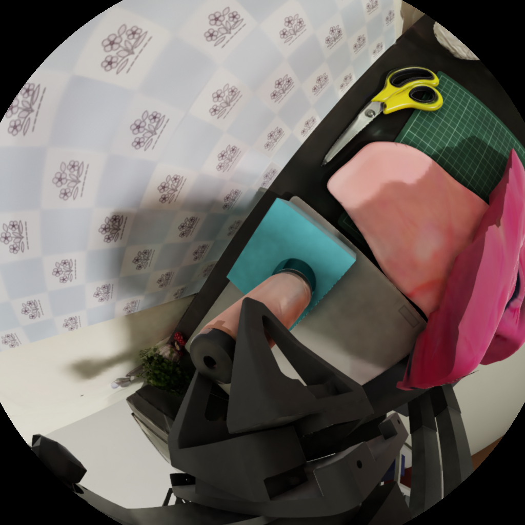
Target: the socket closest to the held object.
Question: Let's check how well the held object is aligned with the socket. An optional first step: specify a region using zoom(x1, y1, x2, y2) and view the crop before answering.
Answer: zoom(150, 210, 330, 390)
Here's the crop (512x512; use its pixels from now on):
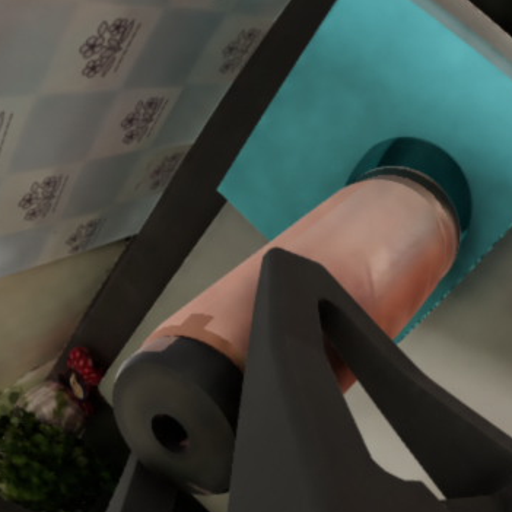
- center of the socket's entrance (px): [405, 204]
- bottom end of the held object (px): [396, 230]
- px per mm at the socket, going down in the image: 2.7
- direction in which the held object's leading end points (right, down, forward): [0.43, -0.17, 0.88]
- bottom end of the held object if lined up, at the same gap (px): [399, 209]
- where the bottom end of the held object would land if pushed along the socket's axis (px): [402, 225]
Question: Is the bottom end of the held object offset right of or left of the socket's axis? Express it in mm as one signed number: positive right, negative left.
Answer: -1
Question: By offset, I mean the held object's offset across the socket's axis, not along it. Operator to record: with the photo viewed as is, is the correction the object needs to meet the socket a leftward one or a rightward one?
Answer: Rightward
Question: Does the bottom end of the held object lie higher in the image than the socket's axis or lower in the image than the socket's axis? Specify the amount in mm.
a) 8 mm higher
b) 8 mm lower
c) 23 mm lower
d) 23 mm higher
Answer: b
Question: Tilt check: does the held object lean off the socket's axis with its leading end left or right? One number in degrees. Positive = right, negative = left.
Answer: -1
